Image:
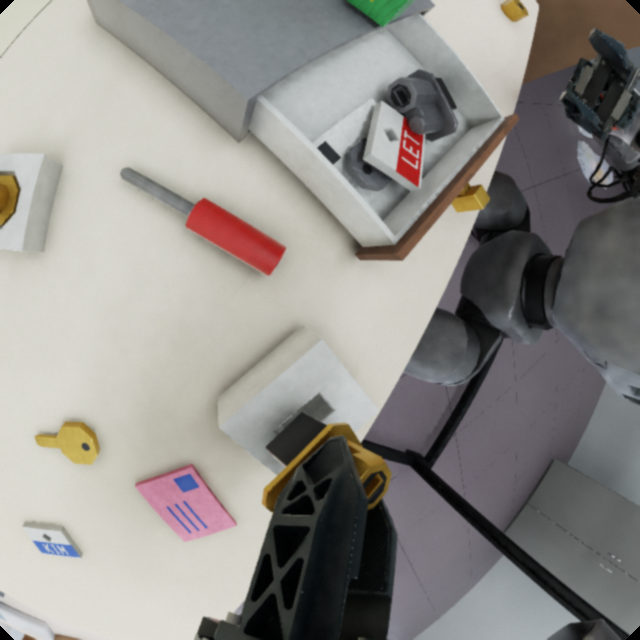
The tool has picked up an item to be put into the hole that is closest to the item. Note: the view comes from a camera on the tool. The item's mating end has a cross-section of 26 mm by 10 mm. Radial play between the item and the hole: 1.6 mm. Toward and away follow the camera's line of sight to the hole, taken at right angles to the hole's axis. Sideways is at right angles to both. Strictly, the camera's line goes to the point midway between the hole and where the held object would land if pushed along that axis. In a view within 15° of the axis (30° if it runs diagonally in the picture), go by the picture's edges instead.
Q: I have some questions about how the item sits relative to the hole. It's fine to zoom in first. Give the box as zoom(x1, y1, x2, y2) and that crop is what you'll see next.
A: zoom(140, 340, 370, 570)
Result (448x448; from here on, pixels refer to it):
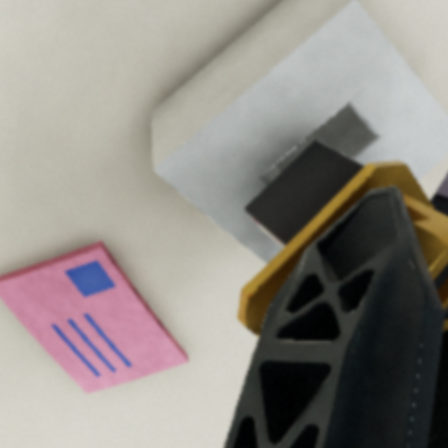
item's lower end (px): (288,184)
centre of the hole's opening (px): (321,157)
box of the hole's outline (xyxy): [260, 102, 379, 207]
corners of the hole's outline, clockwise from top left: (260,177), (349,102), (379,136), (294,207)
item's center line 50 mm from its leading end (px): (426,274)
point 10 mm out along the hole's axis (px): (332,176)
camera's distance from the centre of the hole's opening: 15.7 cm
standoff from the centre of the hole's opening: 5.1 mm
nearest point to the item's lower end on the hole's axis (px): (326,166)
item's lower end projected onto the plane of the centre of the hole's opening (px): (283,174)
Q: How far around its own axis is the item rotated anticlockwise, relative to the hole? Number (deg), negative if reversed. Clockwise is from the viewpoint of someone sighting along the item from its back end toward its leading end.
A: -7
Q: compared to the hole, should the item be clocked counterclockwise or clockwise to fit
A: counterclockwise
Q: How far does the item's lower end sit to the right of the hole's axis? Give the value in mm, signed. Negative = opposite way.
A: -10.7
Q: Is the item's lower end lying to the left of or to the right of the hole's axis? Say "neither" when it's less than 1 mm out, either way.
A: left
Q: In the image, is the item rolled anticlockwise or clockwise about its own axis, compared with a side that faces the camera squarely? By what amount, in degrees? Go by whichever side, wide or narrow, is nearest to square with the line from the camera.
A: clockwise, 12°
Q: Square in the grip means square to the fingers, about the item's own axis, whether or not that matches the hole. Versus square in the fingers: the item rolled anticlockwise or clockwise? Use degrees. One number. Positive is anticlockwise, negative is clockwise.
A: -1
